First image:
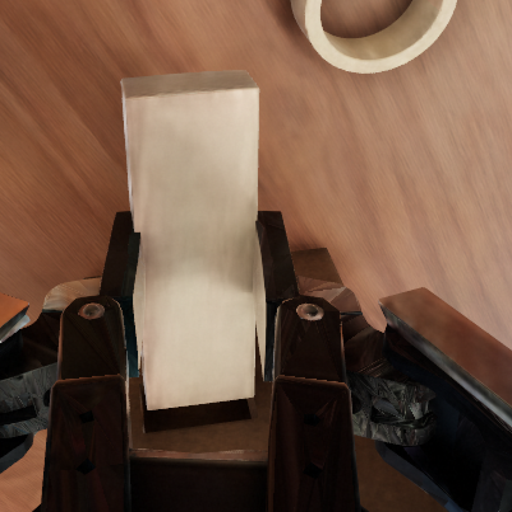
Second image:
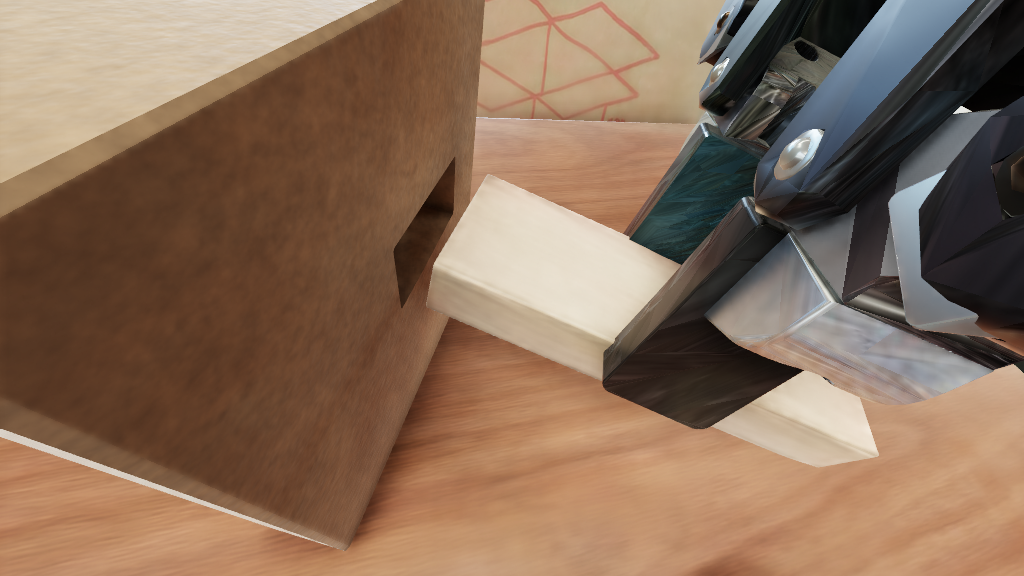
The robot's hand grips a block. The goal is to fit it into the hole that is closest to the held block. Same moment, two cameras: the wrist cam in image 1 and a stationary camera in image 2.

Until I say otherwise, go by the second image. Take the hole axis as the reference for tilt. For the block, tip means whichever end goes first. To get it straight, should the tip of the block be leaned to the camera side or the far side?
Lean it 5° to the far side.

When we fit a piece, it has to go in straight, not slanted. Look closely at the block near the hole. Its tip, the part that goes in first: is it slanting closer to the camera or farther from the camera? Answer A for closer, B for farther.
A

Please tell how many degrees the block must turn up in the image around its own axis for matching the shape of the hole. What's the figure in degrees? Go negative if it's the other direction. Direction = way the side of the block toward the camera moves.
2

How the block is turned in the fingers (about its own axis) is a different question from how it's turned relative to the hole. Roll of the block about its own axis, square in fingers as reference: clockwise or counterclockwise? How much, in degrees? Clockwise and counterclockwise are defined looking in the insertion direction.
counterclockwise, 10°

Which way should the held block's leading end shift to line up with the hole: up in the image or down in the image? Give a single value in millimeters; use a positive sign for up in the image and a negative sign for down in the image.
0.1
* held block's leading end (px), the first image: (196, 385)
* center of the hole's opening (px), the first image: (196, 398)
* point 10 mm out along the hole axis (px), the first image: (194, 376)
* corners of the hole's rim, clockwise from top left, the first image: (138, 380), (246, 366), (259, 417), (143, 433)
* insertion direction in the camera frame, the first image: [0.08, 0.83, 0.55]
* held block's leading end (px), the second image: (457, 236)
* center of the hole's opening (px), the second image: (429, 228)
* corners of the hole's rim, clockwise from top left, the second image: (455, 155), (453, 215), (401, 309), (392, 250)
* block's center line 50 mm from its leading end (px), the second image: (667, 326)
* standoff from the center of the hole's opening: 6.2 mm
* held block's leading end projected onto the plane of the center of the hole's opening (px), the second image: (429, 229)
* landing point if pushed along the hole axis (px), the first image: (197, 399)
